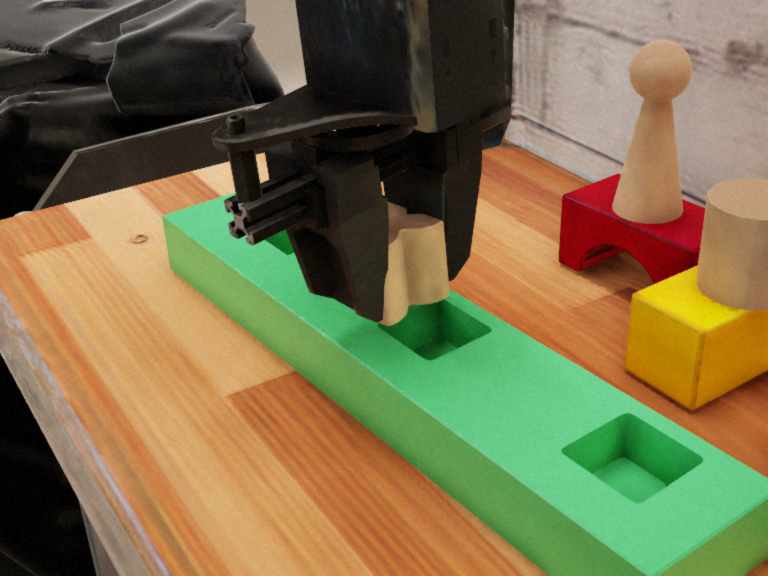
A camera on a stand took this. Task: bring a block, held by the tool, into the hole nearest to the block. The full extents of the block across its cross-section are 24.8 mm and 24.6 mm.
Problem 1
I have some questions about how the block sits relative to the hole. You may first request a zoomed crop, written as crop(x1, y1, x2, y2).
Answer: crop(200, 80, 550, 430)
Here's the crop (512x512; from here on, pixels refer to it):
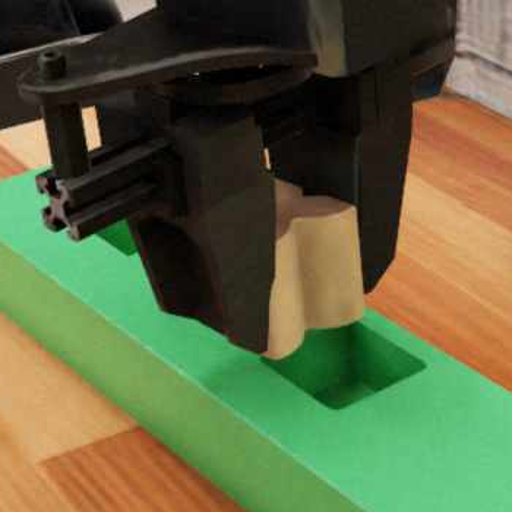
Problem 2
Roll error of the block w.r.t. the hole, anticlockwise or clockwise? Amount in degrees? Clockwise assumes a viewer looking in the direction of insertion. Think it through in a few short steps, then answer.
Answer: Across its leading end, its midline runs from (237, 341) to (331, 295)
Matched to the hole, that would run from (236, 341) to (332, 296)
So it's rolled about 1° anticlockwise
So: 1 deg anticlockwise
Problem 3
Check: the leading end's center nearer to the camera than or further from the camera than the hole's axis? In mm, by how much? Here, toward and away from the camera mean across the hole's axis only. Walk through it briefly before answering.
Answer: Leading end at (285, 318), hole at (343, 362)
Gap along the axis ≈ 11.3 mm
Pushed straight in, it lands at (287, 365)
Its miss has a component of 1.2 px nearer to the camera
Scale that way ≈ 2.58 px/mm
Offset = 1.2 / 2.58 = 0.5 mm
So: 0.5 mm nearer
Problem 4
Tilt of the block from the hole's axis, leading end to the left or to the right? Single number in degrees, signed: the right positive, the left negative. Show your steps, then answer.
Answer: Leading end at (285, 318)
10 mm back along its center line: (280, 275)
If it were straight, that would be at (284, 275)
The difference has a component of 3.7 px to the left
At about 4.98 px/mm, that's 3.7 / 4.98 = 0.7 mm
Its top leans asin(0.7 / 10) = 4° that way, so its leading end points to the right
So: 4
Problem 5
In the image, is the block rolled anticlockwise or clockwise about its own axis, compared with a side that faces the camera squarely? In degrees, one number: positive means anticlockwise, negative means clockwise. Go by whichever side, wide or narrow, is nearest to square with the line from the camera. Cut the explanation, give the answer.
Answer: 35
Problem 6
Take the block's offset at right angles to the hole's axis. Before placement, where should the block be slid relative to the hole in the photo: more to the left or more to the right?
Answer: It should be slid more to the right.
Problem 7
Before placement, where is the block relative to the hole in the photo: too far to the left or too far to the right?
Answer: It's too far to the left.
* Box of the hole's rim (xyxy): [255, 317, 432, 412]
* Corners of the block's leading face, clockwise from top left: (201, 320), (295, 276), (370, 315), (274, 363)
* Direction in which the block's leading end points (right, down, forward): [0.11, 0.87, 0.49]
